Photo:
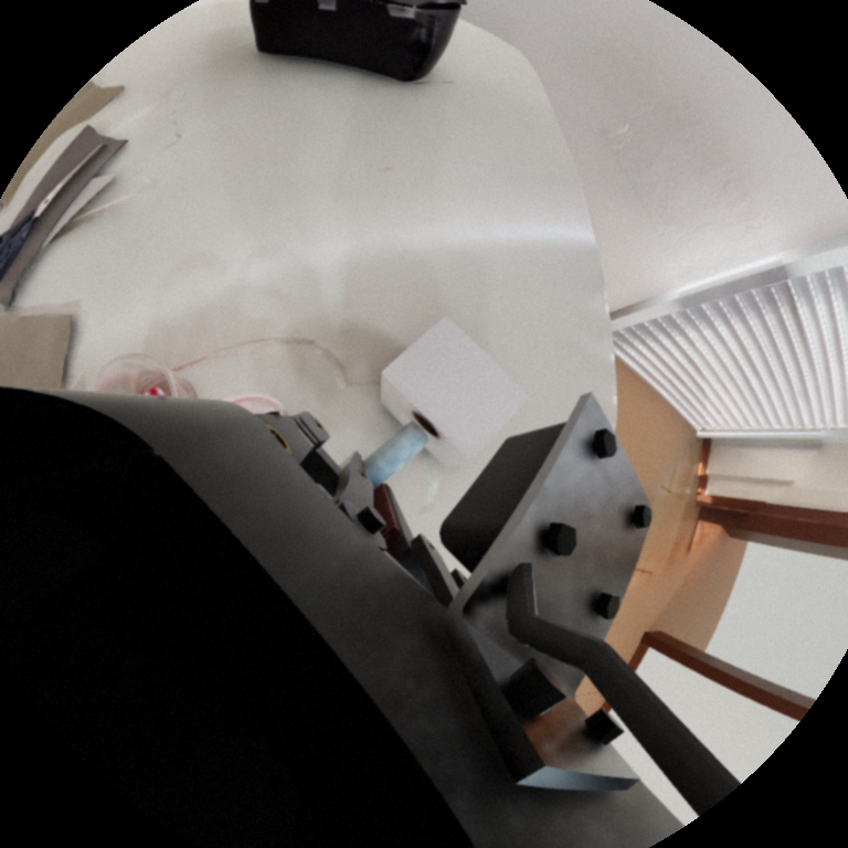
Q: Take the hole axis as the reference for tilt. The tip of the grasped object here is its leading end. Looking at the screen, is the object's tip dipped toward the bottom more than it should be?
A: Yes

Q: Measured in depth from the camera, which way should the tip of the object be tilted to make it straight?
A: Away from the camera

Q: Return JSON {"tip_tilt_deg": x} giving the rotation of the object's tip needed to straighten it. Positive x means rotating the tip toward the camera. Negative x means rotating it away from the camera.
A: {"tip_tilt_deg": -3}
